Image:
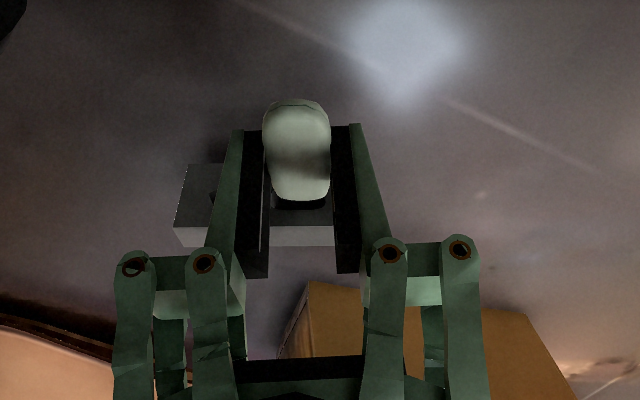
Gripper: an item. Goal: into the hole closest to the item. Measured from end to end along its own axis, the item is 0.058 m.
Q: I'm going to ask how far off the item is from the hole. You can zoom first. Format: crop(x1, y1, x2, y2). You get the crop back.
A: crop(200, 60, 430, 290)
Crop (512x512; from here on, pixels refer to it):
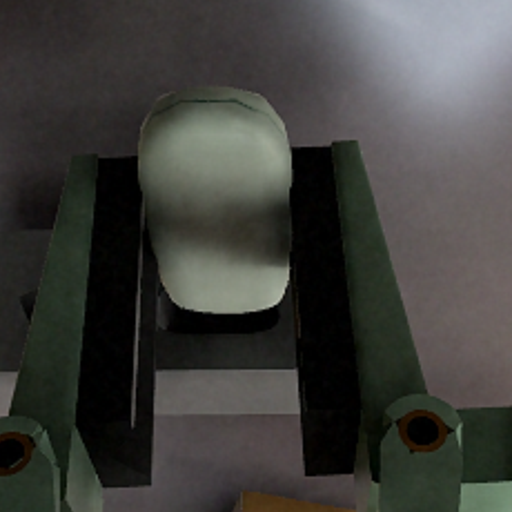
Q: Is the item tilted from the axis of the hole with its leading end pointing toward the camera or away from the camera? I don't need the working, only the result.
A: Away
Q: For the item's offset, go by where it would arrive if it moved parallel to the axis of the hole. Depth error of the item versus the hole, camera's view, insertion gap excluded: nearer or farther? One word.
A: nearer
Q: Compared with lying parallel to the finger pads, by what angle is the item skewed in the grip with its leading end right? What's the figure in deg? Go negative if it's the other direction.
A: -0.5
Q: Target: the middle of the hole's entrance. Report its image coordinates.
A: (218, 307)
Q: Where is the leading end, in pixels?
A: (228, 305)
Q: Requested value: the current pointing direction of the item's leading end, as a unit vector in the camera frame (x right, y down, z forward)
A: [0.01, 0.51, 0.86]
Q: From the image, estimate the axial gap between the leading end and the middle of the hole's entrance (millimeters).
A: 6.6 mm
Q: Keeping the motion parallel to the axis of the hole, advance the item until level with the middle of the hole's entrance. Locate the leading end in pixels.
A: (231, 323)
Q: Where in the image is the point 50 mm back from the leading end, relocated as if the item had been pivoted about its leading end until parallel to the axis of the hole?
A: (208, 121)
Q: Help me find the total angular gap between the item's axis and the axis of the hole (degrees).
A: 4.2°
